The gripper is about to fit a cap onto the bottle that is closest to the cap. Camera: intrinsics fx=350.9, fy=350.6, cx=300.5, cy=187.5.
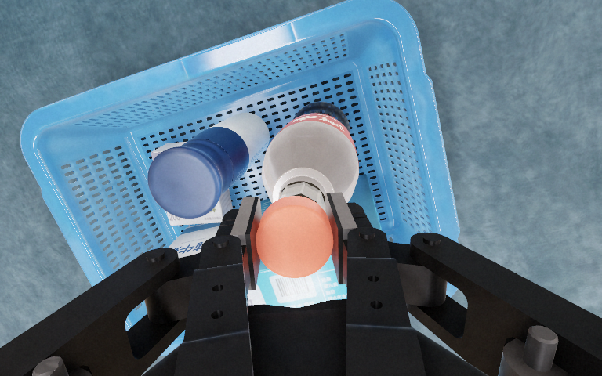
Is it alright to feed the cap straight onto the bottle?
No. Tilt the cap's rear end 5° left and 7° away from the camera, pivoting on its leading end. Then push it straight on.
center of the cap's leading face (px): (294, 228)
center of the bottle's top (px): (298, 215)
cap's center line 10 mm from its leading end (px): (294, 237)
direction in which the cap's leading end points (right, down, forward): [-0.01, -0.24, 0.97]
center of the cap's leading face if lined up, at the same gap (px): (295, 229)
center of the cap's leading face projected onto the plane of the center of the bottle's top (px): (298, 214)
